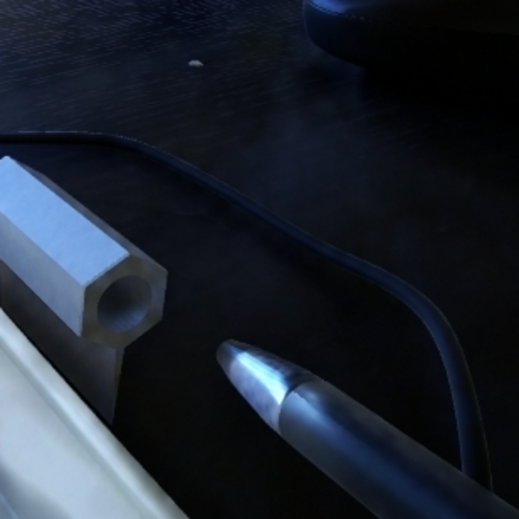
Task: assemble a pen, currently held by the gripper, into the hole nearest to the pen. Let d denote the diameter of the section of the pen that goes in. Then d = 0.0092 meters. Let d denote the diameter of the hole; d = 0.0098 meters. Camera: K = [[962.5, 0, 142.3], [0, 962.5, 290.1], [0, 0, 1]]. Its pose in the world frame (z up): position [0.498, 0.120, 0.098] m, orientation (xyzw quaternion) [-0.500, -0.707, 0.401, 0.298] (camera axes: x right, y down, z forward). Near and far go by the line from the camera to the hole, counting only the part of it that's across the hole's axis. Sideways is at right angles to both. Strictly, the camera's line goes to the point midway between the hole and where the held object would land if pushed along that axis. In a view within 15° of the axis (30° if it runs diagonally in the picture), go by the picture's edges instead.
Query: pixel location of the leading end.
(228, 352)
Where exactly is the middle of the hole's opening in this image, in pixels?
(124, 304)
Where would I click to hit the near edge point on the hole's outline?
(106, 288)
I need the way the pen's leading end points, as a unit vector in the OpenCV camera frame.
[-0.39, -0.30, 0.87]
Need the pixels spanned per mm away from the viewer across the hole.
4.8
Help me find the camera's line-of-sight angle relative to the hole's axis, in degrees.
43
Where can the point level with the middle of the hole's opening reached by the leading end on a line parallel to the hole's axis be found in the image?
(169, 304)
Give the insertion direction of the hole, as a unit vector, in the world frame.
[-0.64, -0.77, 0.00]
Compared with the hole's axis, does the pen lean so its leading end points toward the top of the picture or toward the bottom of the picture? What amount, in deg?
1° down
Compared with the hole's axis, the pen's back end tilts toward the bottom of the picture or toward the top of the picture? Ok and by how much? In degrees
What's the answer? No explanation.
1° up
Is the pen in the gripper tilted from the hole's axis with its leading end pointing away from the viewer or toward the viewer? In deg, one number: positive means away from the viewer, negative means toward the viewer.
+13
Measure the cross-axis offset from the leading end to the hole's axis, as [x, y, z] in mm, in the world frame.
[6.3, -5.2, 2.4]
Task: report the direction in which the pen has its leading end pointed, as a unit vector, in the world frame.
[-0.73, -0.66, -0.19]
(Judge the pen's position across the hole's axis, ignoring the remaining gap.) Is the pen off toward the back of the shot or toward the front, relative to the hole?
Toward the back
